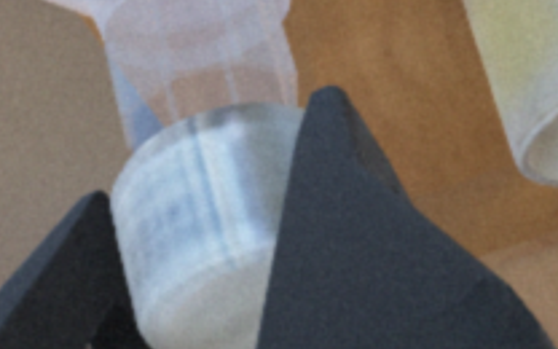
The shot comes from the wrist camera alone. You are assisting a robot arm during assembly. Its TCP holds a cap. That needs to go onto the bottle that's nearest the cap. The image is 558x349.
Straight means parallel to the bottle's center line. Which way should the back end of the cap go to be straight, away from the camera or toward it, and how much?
Away from the camera, 7 degrees.
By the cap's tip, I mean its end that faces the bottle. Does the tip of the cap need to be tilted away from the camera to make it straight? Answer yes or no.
no
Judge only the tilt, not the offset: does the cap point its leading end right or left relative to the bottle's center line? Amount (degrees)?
0°
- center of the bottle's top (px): (210, 110)
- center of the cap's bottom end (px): (227, 166)
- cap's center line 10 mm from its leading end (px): (245, 237)
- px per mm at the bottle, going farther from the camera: 3.7
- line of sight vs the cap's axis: 58°
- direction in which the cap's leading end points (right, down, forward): [-0.23, -0.70, 0.67]
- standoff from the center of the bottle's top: 9 mm
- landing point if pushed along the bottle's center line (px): (210, 104)
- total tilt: 7°
